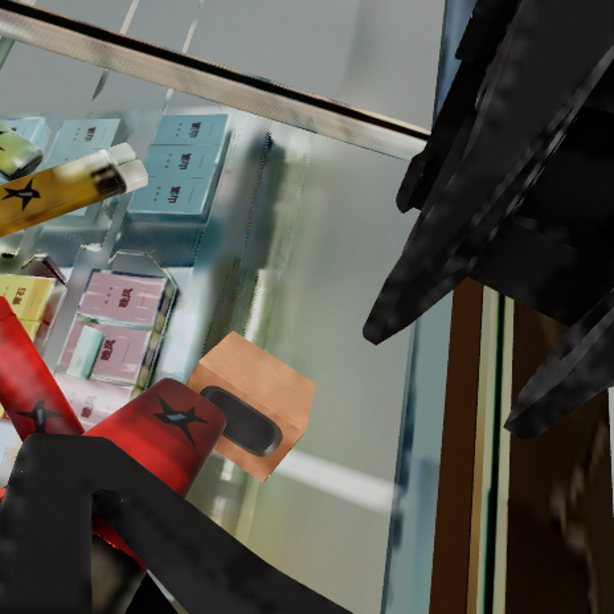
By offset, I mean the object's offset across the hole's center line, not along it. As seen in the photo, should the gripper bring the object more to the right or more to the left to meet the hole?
It should bring it more to the right.
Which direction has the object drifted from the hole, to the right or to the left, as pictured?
It has drifted to the left.
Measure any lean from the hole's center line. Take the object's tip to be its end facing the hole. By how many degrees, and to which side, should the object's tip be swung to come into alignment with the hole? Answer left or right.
5 degrees, right
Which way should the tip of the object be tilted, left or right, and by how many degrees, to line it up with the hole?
Right, 5 degrees
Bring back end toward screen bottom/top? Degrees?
Toward screen bottom, 7°
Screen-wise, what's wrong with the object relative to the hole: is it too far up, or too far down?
It's too far up on the screen.
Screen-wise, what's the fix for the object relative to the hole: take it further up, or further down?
Take it further down on the screen.
